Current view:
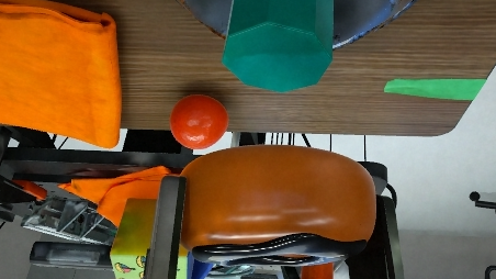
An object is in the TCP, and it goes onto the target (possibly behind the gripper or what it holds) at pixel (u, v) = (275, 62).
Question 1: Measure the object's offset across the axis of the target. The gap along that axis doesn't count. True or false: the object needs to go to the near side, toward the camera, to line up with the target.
True
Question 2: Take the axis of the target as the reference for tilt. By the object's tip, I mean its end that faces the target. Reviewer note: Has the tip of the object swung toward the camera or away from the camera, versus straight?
The tip has swung 4° toward the camera.
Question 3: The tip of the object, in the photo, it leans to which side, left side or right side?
left
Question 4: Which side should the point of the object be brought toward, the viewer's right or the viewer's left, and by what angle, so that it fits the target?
The viewer's right, 4°
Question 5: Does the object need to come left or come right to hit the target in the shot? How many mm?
Left, 3.7 mm
